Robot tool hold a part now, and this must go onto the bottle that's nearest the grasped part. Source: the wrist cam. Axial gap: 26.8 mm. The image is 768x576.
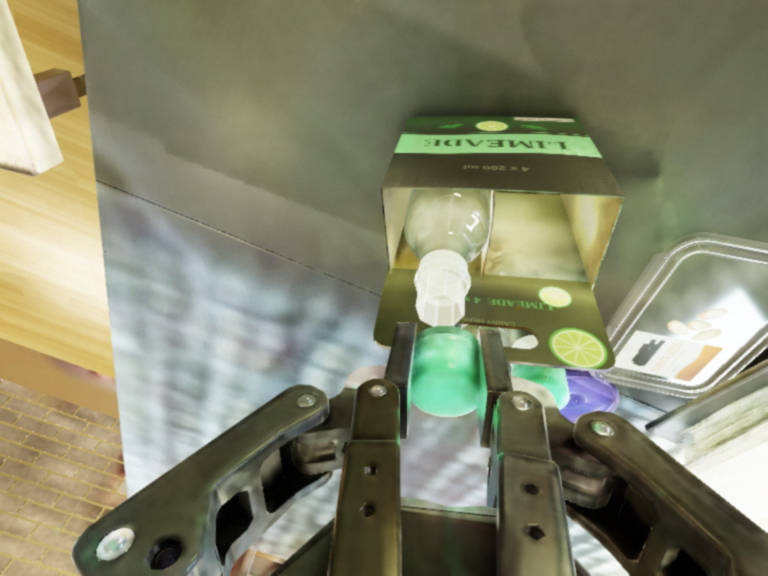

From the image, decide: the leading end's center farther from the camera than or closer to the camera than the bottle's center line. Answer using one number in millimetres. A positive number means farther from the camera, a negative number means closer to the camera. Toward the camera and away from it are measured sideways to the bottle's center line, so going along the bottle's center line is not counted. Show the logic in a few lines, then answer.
Leading end at (446, 349), bottle at (440, 310)
Gap along the axis ≈ 26.8 mm
Pushed straight on, it lands at (448, 301)
Its miss has a component of 9.8 px closer to the camera
Scale that way ≈ 1.74 px/mm
Offset = 9.8 / 1.74 = 5.6 mm
So: -5.6

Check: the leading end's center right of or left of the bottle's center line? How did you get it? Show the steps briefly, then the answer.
Leading end at (446, 349), bottle at (440, 310)
Gap along the axis ≈ 26.8 mm
Pushed straight on, it lands at (448, 301)
Its miss has a component of 8.1 px right
Scale that way ≈ 2.38 px/mm
Offset = 8.1 / 2.38 = 3.4 mm
So: Right

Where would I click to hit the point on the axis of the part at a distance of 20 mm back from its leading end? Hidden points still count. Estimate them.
(444, 394)

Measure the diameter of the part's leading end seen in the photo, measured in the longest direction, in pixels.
69 px

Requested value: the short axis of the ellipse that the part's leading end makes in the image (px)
47 px

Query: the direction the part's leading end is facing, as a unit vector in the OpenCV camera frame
[0.15, -0.62, 0.77]

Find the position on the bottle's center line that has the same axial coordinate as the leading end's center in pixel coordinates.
(436, 358)

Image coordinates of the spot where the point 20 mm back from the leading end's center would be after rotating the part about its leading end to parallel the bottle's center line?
(443, 394)
